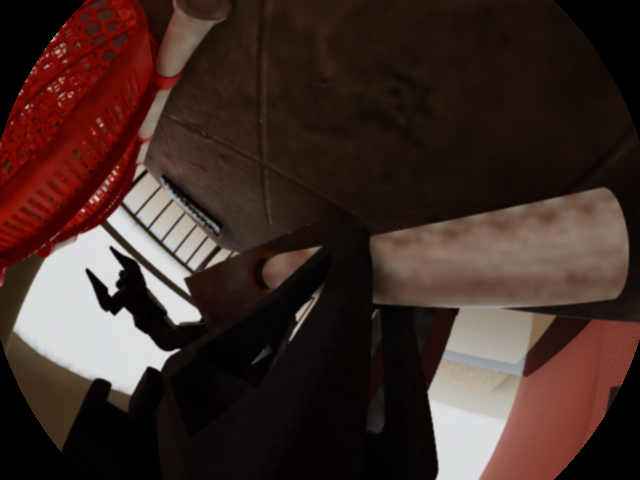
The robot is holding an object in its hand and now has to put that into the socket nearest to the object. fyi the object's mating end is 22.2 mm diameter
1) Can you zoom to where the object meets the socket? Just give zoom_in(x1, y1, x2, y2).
zoom_in(240, 220, 340, 320)
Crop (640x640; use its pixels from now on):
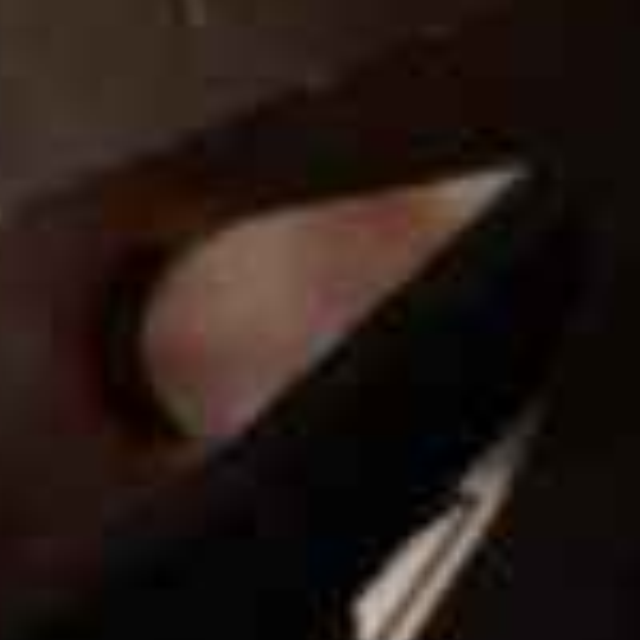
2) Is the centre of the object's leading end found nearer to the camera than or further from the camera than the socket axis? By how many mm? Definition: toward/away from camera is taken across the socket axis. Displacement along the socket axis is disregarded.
1.7 mm further
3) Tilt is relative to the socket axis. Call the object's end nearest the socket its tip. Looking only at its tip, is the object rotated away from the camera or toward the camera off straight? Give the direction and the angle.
Toward the camera, 5.4°
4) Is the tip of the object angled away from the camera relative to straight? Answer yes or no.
no
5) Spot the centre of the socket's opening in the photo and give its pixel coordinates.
[204, 340]
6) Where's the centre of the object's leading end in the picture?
[231, 341]
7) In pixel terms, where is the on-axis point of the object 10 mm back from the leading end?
[282, 340]
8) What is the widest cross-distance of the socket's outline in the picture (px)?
253
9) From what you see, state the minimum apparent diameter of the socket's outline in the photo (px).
234
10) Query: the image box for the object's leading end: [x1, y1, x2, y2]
[138, 240, 318, 442]
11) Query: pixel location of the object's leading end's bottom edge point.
[234, 443]
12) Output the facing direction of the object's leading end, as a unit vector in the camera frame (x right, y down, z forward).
[-0.61, 0.13, 0.78]
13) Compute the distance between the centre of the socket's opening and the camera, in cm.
14.1 cm
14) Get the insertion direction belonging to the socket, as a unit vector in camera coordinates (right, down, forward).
[-0.53, 0.14, 0.84]
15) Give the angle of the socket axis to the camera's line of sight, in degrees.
20.2
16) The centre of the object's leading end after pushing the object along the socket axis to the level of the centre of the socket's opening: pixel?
[221, 341]
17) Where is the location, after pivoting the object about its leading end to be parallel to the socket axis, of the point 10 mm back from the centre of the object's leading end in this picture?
[273, 341]
